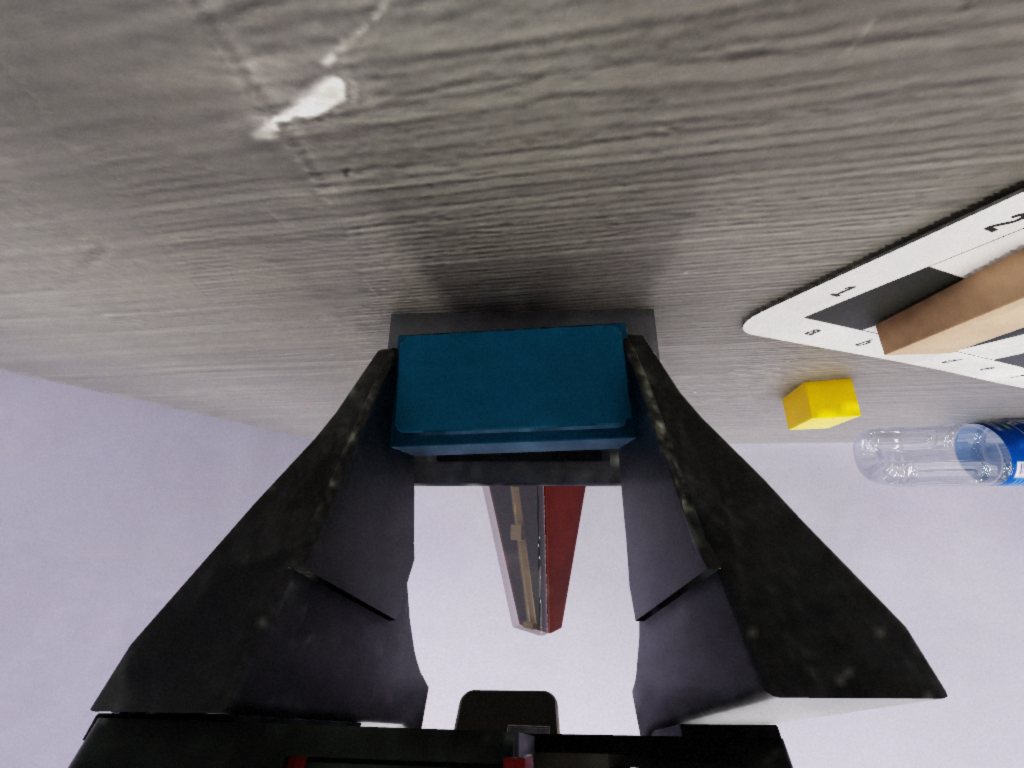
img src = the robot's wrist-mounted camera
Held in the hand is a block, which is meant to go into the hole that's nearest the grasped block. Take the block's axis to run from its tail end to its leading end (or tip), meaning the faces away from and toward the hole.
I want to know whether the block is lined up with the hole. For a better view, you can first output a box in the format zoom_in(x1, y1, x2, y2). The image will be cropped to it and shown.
zoom_in(320, 230, 700, 610)
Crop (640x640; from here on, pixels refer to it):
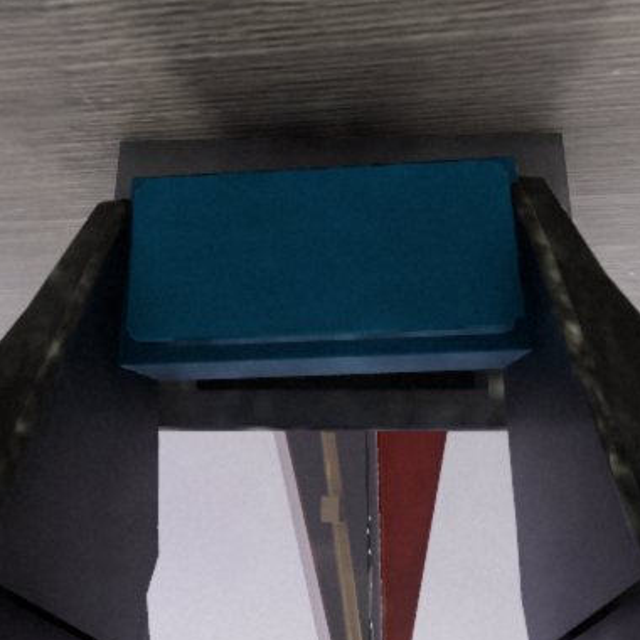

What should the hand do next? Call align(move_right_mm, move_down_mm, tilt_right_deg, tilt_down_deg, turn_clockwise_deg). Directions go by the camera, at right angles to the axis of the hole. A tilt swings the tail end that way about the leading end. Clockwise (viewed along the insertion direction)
align(0.1, -0.2, 2, 2, 2)

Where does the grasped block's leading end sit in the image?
x=329, y=289

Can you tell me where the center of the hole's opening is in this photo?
x=332, y=311

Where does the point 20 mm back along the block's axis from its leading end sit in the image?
x=321, y=255

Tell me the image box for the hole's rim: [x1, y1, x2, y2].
[180, 237, 488, 389]

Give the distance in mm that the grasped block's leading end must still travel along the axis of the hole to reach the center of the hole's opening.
Unclear from nearly end-on: probably 9 to 24 mm. A look from the side would settle it.

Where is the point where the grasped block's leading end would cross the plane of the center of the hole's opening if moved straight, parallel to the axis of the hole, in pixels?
x=332, y=312

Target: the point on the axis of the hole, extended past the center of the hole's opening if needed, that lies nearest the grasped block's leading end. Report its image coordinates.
x=329, y=288

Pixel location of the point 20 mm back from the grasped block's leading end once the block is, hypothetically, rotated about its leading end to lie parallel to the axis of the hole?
x=325, y=259
